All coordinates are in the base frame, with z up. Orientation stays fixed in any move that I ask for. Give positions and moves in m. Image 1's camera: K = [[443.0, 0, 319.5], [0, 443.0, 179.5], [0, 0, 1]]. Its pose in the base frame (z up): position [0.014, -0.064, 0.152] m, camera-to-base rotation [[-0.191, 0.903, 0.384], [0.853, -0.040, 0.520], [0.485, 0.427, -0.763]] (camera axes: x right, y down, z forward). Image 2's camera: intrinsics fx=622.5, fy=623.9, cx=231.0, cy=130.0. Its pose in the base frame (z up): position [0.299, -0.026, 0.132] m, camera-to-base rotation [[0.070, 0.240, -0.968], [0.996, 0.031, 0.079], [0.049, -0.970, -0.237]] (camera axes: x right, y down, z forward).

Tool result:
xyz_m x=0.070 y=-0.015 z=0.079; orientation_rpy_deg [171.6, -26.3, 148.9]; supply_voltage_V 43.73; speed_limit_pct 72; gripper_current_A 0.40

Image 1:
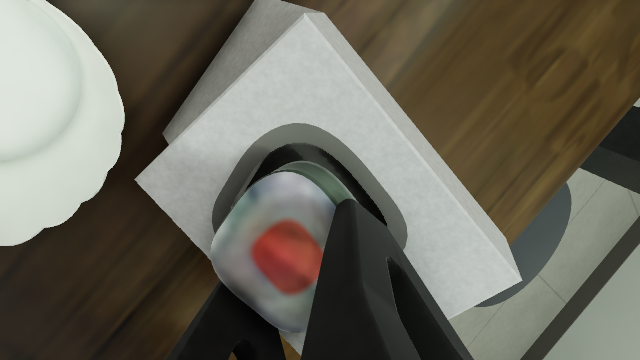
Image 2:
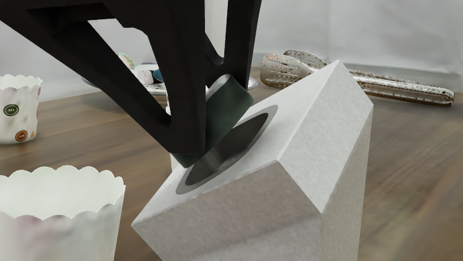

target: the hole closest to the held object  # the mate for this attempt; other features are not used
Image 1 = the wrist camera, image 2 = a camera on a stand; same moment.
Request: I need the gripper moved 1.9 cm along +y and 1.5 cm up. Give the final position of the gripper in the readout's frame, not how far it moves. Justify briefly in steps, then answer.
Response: Now at x=0.070 y=-0.015 z=0.079
Move by x=0.000 y=0.019 z=0.015
x: 0.070 + 0.000 = 0.070
y: -0.015 + 0.019 = 0.004
z: 0.079 + 0.015 = 0.094
Answer: x=0.070 y=0.004 z=0.094
